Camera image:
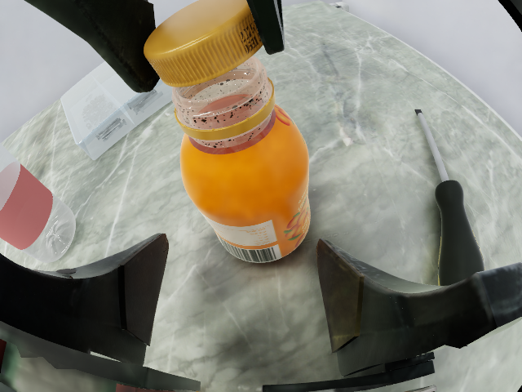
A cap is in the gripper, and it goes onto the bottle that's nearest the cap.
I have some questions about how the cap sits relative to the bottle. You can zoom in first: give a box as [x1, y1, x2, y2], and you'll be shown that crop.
[110, 0, 290, 180]
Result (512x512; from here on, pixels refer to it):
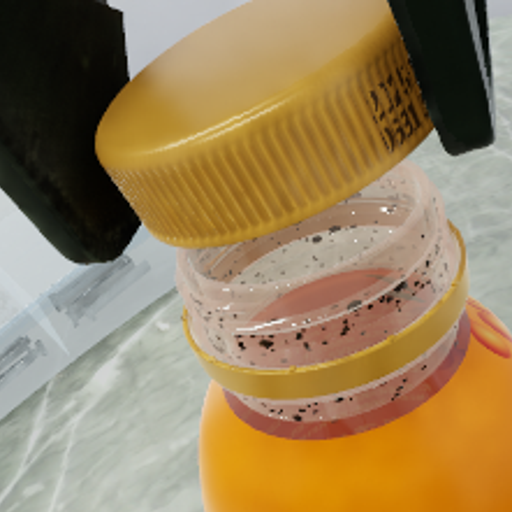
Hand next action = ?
Swing the cap's top 10 degrees to the right and 4 degrees further from the camera, pivoting on its bottom. Move the cap 1.5 mm to the left and 1.1 mm further from the camera. Then slide it straight on.
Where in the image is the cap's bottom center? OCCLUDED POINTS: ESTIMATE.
(289, 134)
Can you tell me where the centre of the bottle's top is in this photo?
(299, 210)
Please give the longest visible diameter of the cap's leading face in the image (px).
338 px
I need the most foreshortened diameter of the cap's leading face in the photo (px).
142 px
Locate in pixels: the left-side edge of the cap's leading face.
(143, 212)
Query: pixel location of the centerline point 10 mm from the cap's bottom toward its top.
(253, 68)
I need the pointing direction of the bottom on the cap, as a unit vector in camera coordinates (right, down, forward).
[0.30, 0.43, 0.85]
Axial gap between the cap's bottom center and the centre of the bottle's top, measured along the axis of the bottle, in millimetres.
11.2 mm
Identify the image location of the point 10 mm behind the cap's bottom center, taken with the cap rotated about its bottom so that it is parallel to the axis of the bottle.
(266, 61)
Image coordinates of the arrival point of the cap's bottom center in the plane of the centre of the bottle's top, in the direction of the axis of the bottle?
(312, 210)
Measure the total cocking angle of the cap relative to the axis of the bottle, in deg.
10 degrees
